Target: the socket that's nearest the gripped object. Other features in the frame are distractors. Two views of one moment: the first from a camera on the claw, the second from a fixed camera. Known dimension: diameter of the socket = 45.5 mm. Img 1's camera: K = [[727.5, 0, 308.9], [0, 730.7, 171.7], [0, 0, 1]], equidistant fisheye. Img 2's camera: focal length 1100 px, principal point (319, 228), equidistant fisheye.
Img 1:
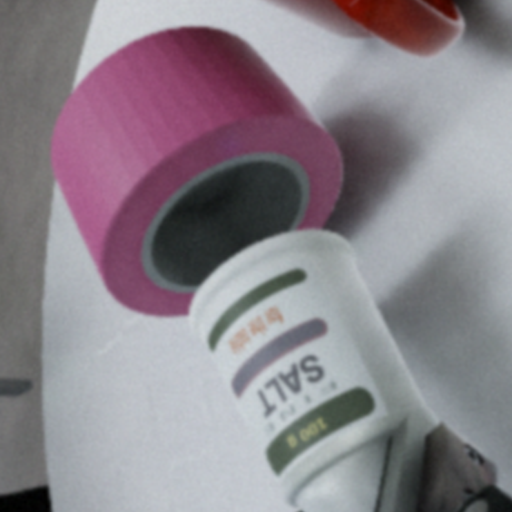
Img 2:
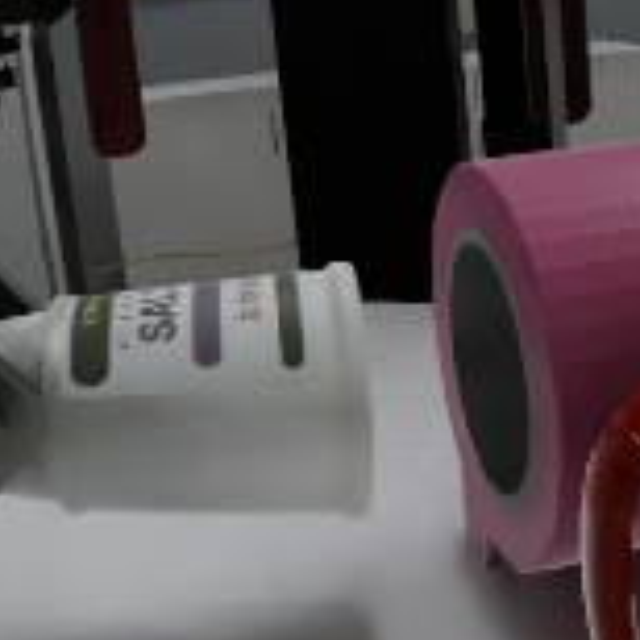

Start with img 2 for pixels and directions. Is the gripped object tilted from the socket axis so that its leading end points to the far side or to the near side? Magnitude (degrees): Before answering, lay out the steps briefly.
If it were straight, the gripped object would be seen about 81° from end-on
It's seen about 86° from end-on
Its rear end leans 86 - 81 = 5° to the far side, so its leading end points to the near side
Answer: near side, 5°
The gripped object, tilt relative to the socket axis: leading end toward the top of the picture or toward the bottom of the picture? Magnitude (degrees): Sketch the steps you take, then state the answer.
Leading end at (361, 390)
50 mm back along its center line: (72, 410)
If it were straight, that would be at (71, 432)
The difference has a component of 21.9 px toward the top of the picture
At about 5.84 px/mm, that's 21.9 / 5.84 = 3.8 mm
Its rear end leans asin(3.8 / 50) = 4° that way, so its leading end points toward the bottom of the picture
Answer: down, 4°
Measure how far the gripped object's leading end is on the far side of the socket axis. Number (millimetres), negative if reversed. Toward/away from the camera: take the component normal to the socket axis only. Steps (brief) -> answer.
Img 2: leading end at (361, 390), socket at (486, 369)
Img 1: leading end at (270, 286), socket at (229, 227)
Let g be the gap along the axis, d the offset away from img 2's camera, and s the offset downward in img 2
s ≈ 0.0 mm
In img 2 it looks 21.7 mm out along the axis: 0.97 g + 0.26 d = 21.7
In img 1 it looks 0.4 mm across the axis (right is positive): -0.6 d + 0.8 s = 0.4
Solving: g = 22.5 mm, d = -0.7 mm
Answer: -0.7
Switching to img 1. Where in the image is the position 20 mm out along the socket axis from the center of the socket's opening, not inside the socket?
(265, 281)
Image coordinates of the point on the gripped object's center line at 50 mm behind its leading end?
(362, 460)
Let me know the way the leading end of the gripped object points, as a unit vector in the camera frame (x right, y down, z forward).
[-0.43, -0.70, 0.57]
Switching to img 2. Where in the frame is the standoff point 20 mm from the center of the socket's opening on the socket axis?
(375, 388)
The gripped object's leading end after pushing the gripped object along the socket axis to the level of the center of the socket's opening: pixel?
(487, 369)
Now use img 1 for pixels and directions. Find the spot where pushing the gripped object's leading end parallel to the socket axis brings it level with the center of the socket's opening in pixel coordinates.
(229, 225)
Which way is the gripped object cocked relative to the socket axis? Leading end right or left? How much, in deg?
right, 6°
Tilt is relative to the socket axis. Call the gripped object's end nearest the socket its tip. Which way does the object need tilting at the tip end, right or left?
Left
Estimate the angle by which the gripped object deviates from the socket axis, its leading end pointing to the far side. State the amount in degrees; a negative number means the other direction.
-1
